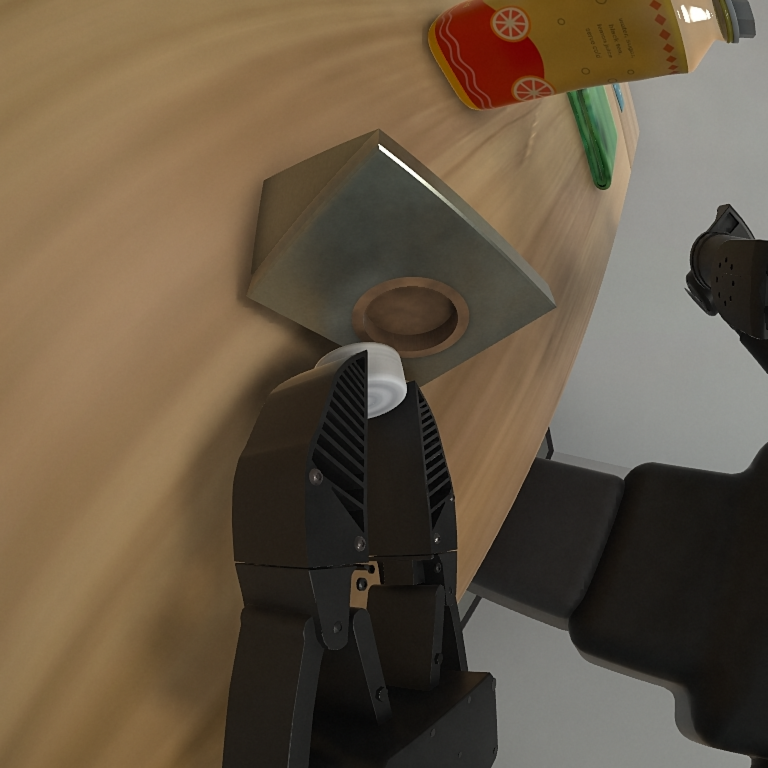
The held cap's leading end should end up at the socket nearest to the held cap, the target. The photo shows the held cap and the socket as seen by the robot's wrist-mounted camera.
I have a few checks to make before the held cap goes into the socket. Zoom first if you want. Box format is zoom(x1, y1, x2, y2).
zoom(210, 180, 490, 460)
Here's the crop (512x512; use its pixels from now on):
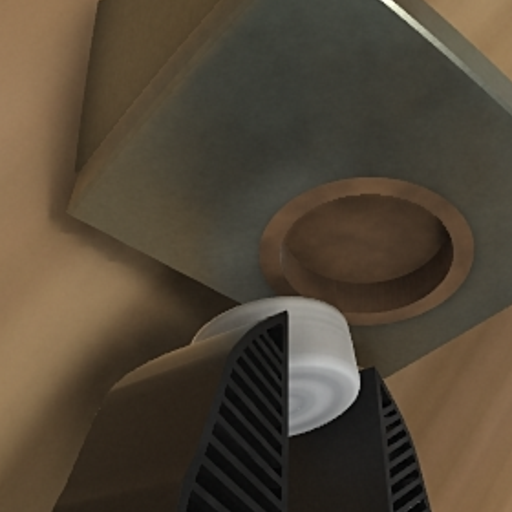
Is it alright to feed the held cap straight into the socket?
No. Swing the held cap's back end 13 deg left and 4 deg to the near side, pivoting on its leading end. Move the held cap 18.3 mm right and 15.5 mm to the near side. Then slide it straight in.
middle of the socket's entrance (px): [366, 259]
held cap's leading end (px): [269, 344]
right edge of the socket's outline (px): [452, 260]
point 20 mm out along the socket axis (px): [371, 347]
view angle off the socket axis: 47 deg
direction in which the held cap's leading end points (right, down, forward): [-0.22, -0.85, 0.48]
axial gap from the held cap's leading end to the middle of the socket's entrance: 8.3 mm
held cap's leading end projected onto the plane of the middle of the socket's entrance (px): [270, 311]
